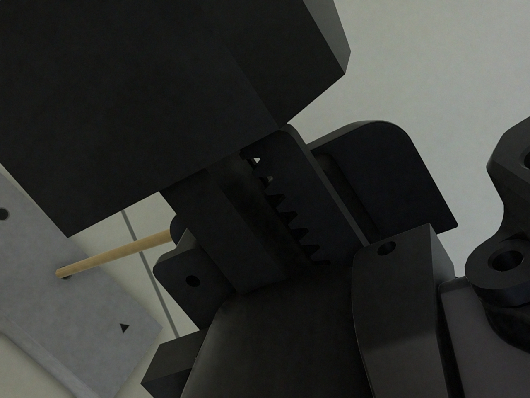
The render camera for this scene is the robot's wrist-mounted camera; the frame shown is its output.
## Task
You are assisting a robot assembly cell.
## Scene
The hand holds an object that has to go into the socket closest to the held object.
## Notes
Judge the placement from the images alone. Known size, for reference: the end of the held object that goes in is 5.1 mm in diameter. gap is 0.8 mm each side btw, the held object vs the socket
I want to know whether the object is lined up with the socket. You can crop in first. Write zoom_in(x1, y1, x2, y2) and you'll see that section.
zoom_in(0, 230, 100, 330)
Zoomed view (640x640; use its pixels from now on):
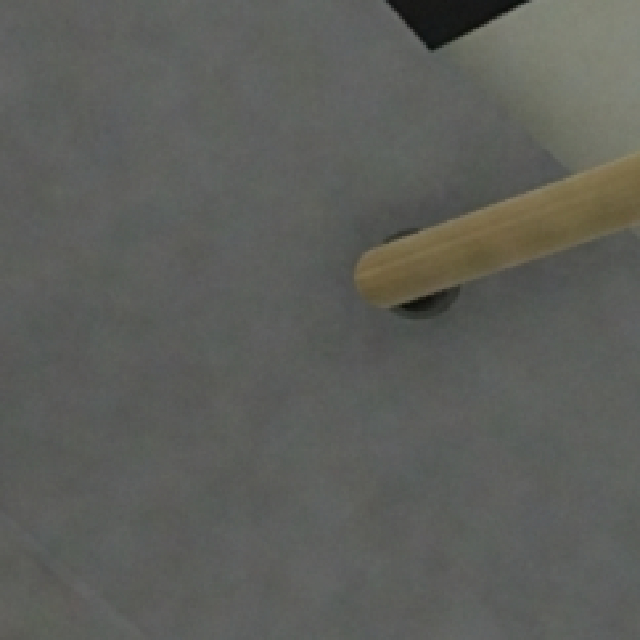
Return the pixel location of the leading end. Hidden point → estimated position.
(377, 279)
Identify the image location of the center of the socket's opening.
(416, 274)
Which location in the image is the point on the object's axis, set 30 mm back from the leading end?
(588, 205)
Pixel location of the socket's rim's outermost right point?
(454, 281)
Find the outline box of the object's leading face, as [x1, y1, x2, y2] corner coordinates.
[350, 249, 405, 309]
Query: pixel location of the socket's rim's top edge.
(422, 237)
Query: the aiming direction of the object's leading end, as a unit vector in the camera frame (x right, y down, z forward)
[-0.77, 0.27, 0.58]
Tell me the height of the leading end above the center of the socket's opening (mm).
9.6 mm
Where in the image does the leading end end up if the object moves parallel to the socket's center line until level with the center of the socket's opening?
(337, 305)
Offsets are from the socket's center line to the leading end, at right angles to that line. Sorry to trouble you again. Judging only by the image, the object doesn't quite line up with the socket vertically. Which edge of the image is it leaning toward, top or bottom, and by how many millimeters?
Bottom, 3.9 mm
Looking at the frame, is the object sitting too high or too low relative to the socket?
Too low
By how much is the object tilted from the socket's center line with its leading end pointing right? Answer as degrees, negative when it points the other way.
-11
